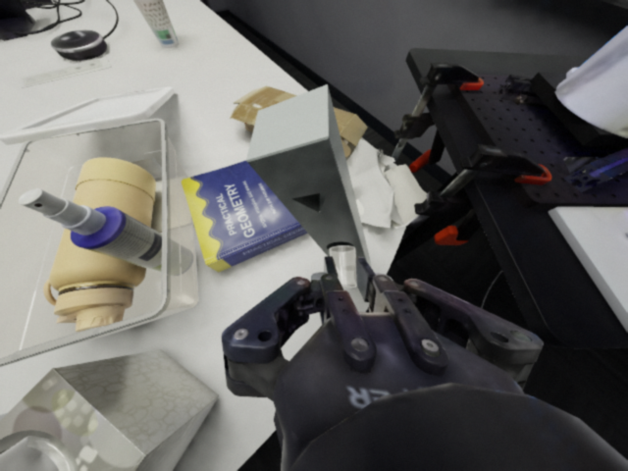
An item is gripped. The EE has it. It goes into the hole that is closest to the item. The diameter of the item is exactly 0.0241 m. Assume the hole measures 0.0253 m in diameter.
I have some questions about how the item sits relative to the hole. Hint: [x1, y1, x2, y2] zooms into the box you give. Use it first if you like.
[300, 230, 400, 330]
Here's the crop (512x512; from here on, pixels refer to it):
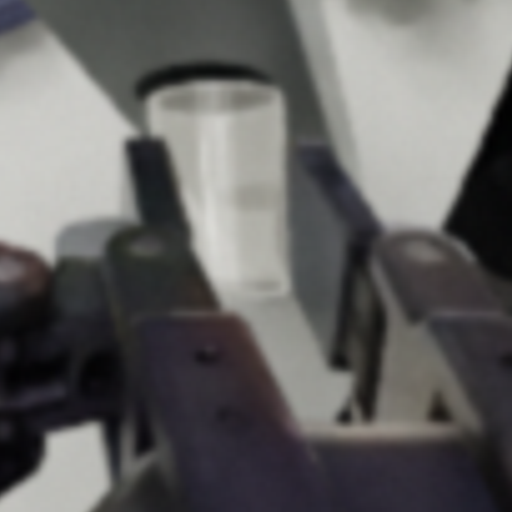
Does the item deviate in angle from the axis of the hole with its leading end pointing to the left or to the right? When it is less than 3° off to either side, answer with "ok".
ok
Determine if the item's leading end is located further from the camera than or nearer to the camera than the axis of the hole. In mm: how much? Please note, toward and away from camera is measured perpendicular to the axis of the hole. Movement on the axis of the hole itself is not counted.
Can't tell exactly from this view: somewhere between 3 mm nearer and 8 mm further. I'd look again from closer, or from another side.
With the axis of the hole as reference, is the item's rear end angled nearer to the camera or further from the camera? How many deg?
further, 6°
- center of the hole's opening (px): (203, 89)
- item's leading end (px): (214, 98)
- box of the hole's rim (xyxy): [133, 62, 273, 113]
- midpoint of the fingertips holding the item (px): (219, 188)
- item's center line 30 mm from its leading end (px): (222, 268)
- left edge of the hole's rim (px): (134, 91)
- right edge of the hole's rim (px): (273, 87)
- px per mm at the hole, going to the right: 5.5
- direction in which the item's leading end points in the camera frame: [0.01, -0.94, 0.33]
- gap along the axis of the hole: 2 mm
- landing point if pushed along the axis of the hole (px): (214, 88)
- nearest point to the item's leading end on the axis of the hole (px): (203, 99)
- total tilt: 6°
